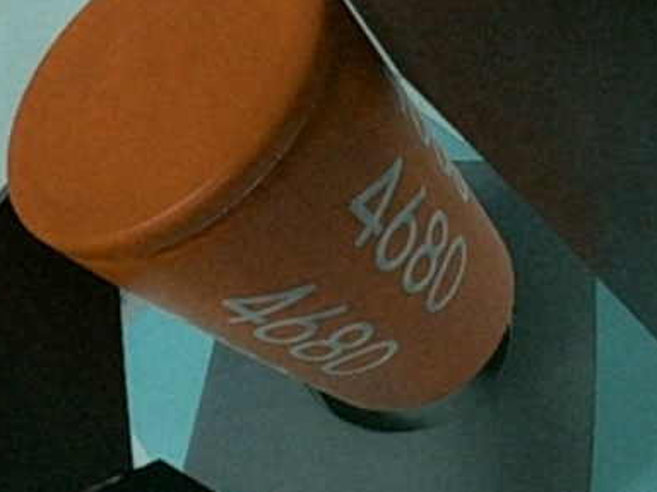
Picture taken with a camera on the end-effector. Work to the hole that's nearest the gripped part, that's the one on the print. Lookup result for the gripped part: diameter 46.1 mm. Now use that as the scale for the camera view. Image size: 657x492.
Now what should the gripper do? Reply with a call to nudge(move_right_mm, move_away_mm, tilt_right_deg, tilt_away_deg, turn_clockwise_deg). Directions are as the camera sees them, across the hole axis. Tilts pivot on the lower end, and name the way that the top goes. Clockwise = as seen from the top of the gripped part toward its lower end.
nudge(-2.1, 3.0, 13, -5, 0)
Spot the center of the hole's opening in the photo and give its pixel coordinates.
(400, 325)
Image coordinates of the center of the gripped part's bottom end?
(400, 299)
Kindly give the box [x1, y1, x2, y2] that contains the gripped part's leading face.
[298, 196, 514, 411]
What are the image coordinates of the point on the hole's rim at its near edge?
(440, 424)
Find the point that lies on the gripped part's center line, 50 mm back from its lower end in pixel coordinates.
(272, 186)
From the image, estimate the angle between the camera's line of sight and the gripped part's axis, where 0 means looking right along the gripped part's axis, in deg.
28.8 degrees
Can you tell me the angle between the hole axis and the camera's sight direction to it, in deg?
19.2 degrees
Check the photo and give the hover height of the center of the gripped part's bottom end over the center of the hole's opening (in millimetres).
23.6 mm
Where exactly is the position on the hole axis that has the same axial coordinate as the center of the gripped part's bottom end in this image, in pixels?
(385, 290)
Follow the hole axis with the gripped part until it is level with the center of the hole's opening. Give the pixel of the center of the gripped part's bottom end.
(413, 333)
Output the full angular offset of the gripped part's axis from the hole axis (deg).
13.7 degrees
